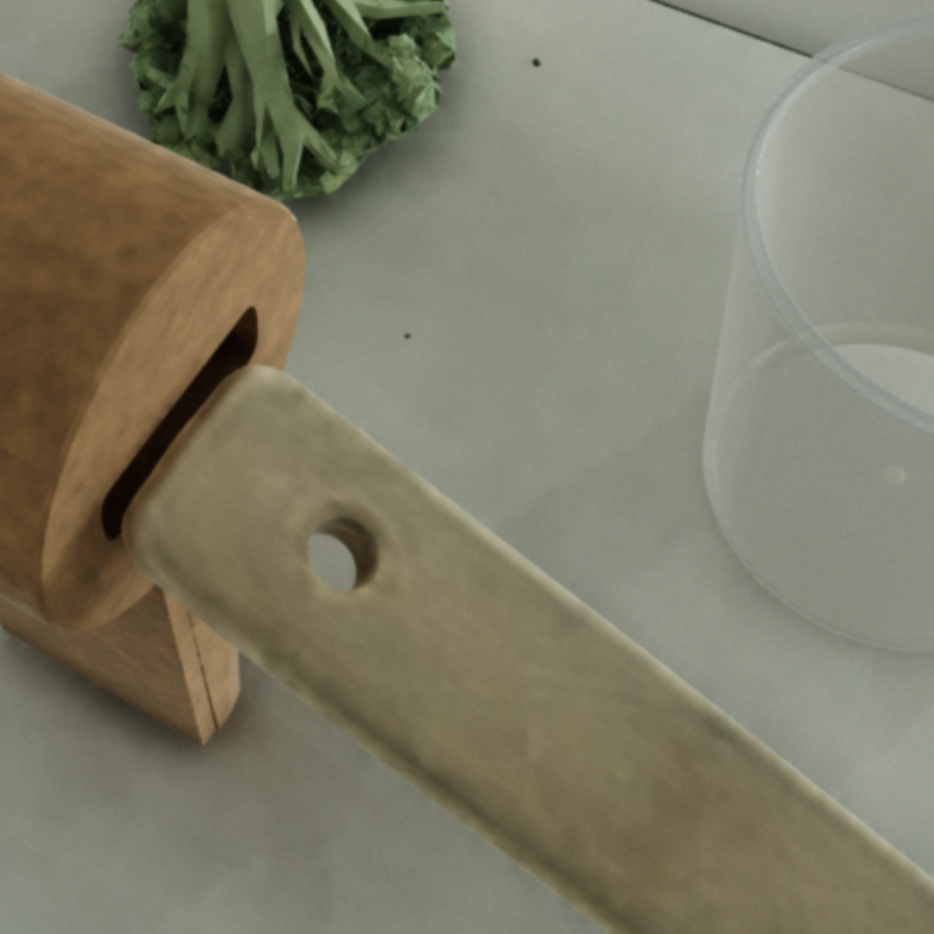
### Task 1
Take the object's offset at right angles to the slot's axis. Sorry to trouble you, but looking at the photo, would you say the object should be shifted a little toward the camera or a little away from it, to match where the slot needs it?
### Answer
away
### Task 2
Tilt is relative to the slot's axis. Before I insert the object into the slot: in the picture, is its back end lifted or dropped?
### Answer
Dropped
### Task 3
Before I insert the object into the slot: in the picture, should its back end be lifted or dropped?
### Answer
Lifted
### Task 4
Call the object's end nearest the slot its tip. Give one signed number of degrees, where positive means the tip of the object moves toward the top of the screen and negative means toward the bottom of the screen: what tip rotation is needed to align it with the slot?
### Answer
-10
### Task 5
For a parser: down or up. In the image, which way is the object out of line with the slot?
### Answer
down
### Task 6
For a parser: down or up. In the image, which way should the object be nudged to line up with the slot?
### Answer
up
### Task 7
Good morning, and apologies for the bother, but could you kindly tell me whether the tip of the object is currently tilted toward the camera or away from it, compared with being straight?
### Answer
Toward
